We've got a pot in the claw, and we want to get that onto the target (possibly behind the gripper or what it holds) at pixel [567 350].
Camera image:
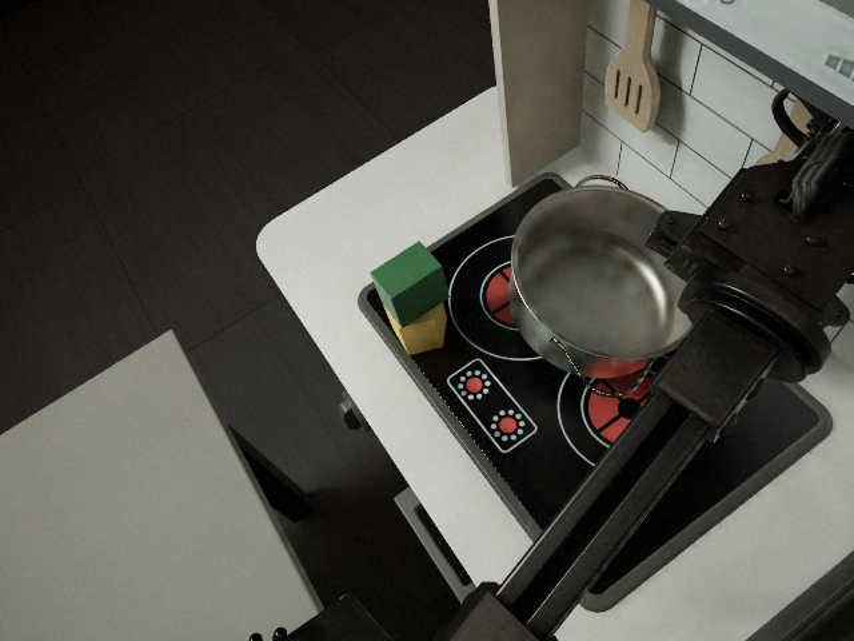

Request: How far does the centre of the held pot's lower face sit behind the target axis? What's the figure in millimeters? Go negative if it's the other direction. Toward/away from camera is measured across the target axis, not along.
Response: +21.3
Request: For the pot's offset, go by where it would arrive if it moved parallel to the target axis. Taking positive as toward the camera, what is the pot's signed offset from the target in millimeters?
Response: -21.3 mm
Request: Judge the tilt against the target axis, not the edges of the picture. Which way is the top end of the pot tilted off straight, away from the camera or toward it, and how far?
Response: Toward the camera, 2 degrees
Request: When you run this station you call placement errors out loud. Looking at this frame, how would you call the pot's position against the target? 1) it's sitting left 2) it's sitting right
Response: 2
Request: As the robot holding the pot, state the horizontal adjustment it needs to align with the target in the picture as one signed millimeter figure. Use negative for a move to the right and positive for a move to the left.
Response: +11.0 mm
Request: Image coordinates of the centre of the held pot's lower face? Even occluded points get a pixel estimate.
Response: x=586, y=306
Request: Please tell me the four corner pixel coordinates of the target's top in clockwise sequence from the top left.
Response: x=362, y=295, x=548, y=175, x=824, y=419, x=594, y=600
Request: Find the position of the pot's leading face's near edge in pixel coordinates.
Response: x=582, y=372
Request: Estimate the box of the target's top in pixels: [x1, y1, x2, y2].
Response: [362, 175, 824, 600]
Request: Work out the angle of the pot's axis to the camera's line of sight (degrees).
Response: 32
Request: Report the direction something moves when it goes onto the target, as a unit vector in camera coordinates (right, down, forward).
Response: [0.16, 0.50, 0.85]
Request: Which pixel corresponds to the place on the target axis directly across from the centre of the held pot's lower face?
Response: x=568, y=333
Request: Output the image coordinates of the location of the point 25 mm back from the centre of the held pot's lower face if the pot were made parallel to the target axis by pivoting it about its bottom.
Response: x=588, y=286
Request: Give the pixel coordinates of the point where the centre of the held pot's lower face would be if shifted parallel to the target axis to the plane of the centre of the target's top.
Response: x=585, y=324
